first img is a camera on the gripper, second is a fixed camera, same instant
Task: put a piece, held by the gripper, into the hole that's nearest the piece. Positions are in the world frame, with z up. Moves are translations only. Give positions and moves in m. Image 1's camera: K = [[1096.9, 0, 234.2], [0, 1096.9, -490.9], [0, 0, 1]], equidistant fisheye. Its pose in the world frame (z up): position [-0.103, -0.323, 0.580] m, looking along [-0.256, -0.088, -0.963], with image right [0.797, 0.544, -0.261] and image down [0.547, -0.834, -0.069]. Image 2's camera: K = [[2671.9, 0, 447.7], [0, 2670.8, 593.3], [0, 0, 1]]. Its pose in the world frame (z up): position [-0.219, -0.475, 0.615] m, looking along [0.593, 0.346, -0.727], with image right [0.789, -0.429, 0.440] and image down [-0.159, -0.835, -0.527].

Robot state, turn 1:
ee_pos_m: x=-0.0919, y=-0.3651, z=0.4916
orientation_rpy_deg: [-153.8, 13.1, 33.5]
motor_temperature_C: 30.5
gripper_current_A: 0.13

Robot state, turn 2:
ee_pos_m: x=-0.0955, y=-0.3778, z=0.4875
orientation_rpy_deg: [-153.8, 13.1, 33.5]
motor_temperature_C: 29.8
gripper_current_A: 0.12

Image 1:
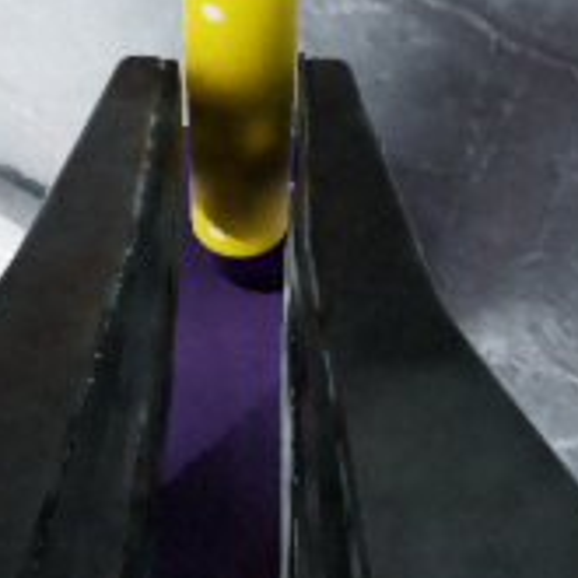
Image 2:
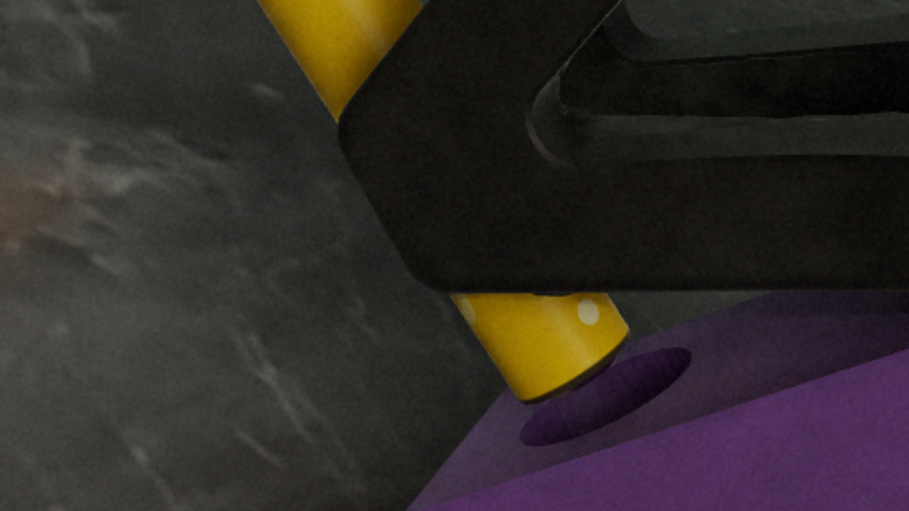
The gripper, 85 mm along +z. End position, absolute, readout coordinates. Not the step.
x=-0.0955, y=-0.3778, z=0.5725

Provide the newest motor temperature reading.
29.8 C

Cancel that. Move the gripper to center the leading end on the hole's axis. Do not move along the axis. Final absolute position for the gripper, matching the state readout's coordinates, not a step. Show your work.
Now at x=-0.0955, y=-0.3778, z=0.4875
Move by x=0.0024, y=0.0020, z=-0.0012
x: -0.0955 + 0.0024 = -0.0931
y: -0.3778 + 0.0020 = -0.3758
z: 0.4875 - 0.0012 = 0.4863
Final answer: x=-0.0931, y=-0.3758, z=0.4863

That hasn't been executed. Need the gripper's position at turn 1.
x=-0.0919, y=-0.3651, z=0.4916
